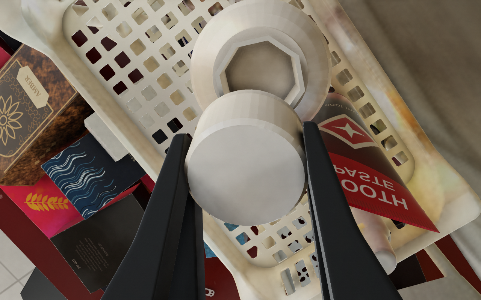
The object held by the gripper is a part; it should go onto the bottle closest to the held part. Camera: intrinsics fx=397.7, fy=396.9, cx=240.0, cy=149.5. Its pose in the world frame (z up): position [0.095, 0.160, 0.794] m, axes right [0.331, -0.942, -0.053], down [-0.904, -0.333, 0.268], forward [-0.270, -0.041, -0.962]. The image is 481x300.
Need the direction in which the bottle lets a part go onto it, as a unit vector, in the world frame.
[0.00, 0.00, -1.00]
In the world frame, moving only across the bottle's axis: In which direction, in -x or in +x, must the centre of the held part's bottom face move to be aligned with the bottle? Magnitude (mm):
+x, 18 mm
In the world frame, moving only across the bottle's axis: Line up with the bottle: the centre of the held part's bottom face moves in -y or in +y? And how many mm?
+y, 3 mm
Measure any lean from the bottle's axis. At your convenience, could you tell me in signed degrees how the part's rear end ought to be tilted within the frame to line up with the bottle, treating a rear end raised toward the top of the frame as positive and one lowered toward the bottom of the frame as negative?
+11°
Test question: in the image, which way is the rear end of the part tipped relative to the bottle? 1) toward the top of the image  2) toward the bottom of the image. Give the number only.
2
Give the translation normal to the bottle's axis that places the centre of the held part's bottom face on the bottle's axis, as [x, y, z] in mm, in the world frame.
[17.9, 3.3, 0.0]
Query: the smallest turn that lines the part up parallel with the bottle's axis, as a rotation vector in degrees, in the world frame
[-3, 11, 0]
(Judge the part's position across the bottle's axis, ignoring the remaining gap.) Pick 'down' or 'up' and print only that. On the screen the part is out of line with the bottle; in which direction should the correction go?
up
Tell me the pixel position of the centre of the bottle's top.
(259, 82)
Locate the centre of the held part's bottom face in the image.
(249, 142)
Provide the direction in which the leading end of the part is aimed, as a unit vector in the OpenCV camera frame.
[0.07, -0.45, 0.89]
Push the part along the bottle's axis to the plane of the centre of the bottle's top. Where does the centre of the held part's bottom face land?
(250, 138)
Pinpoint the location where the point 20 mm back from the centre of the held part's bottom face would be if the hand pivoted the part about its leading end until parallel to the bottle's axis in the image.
(247, 160)
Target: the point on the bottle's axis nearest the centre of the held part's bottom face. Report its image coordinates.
(259, 84)
